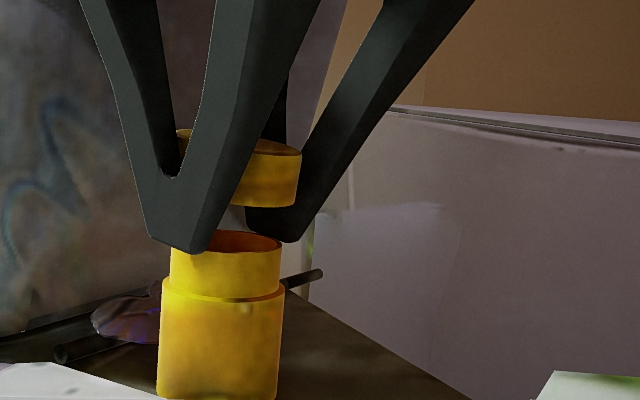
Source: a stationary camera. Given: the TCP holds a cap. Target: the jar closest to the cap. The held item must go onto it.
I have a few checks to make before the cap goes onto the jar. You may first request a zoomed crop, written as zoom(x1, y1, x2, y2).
zoom(100, 130, 310, 340)
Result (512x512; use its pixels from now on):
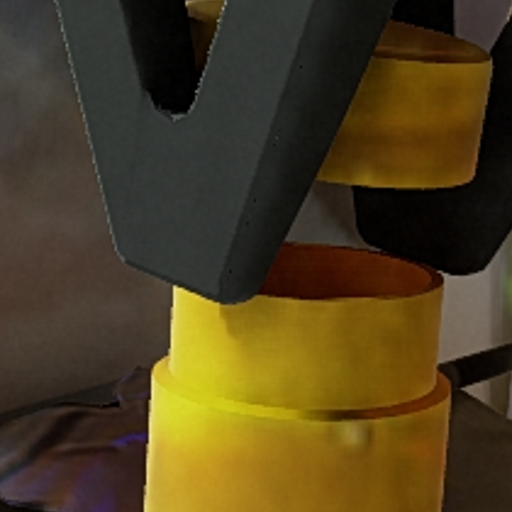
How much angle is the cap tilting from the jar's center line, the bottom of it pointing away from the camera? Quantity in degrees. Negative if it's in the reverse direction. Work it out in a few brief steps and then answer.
If it were straight, the cap would be seen about 81° from end-on
It's seen about 80° from end-on
Its top leans 81 - 80 = 1° closer to the camera, so its bottom points farther from the camera
Answer: 1
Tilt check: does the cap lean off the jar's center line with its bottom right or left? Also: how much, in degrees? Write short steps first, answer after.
Bottom at (317, 149)
10 mm back along its center line: (334, 39)
If it were straight, that would be at (325, 38)
The difference has a component of 9.5 px right
At about 11.33 px/mm, that's 9.5 / 11.33 = 0.8 mm
Its top leans asin(0.8 / 10) = 5° that way, so its bottom points left
Answer: left, 5 deg
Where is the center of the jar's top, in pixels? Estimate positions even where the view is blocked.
(311, 269)
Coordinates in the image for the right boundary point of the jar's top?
(445, 278)
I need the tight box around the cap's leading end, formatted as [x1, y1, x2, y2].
[157, 113, 473, 188]
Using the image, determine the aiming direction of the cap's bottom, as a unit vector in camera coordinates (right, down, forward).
[-0.17, 0.97, 0.17]
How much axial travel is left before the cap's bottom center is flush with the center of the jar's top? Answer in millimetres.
11.5 mm
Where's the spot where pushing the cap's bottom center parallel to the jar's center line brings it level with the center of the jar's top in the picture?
(308, 274)
